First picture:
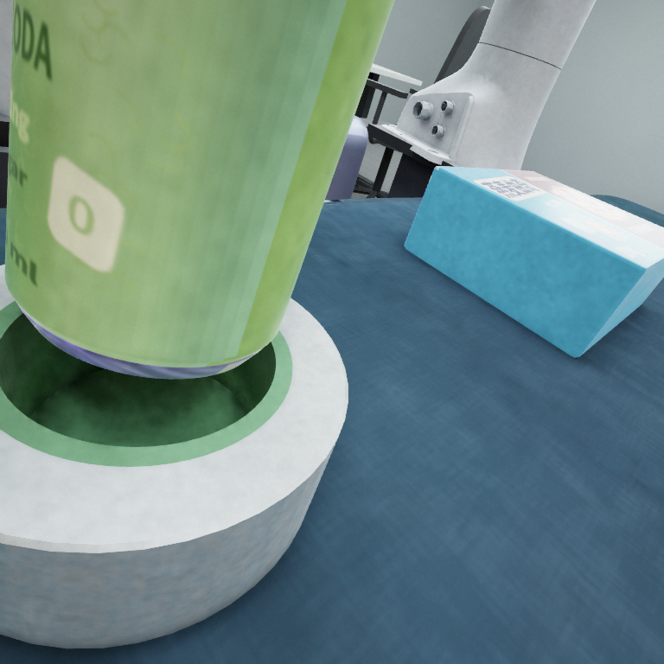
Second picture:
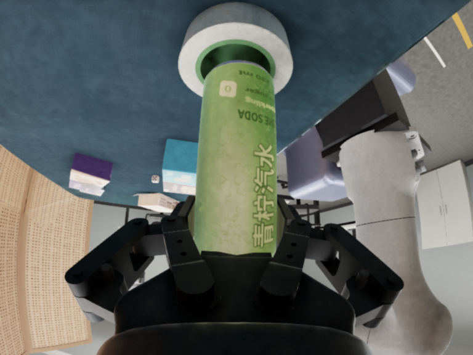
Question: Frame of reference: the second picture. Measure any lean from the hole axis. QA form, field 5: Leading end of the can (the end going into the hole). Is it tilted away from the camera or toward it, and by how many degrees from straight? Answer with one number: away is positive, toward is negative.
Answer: -9°
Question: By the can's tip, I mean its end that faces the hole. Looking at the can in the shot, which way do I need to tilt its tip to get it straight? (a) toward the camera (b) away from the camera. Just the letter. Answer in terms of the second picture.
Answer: b
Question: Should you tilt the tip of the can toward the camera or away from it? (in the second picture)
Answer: away
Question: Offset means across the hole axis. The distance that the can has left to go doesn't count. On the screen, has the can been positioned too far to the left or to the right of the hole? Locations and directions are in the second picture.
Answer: It has been positioned too far to the right.
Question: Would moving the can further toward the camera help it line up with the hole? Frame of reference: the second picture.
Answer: Yes
